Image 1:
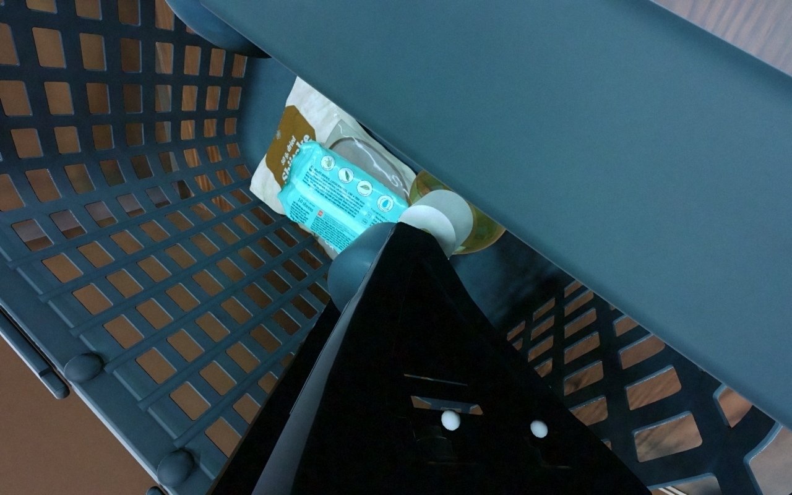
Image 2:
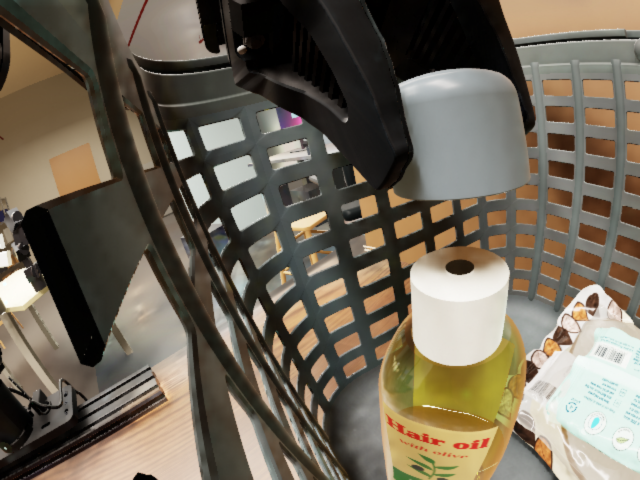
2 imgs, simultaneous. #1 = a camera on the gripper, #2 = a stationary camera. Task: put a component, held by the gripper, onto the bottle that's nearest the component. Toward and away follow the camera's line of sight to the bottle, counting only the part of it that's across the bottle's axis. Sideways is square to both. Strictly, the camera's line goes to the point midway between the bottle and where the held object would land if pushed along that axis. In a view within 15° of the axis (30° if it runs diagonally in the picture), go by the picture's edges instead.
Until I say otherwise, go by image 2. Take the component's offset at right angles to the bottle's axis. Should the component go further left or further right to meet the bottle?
left
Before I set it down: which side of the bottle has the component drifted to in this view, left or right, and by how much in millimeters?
Right, 1 millimeter
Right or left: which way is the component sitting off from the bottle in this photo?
right
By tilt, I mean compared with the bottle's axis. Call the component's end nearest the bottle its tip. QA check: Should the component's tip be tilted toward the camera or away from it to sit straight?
The tip should be tilted 3.3° away from the camera.
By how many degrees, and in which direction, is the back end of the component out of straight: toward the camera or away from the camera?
3.3°, away from the camera
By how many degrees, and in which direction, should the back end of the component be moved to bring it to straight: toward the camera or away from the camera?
3.3°, toward the camera
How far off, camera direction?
1 mm too far from the camera.
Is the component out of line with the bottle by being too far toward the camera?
No
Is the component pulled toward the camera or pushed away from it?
pushed
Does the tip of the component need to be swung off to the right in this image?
No.
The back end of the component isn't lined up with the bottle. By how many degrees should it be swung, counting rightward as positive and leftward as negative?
+3.0°
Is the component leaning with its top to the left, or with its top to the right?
Top to the left
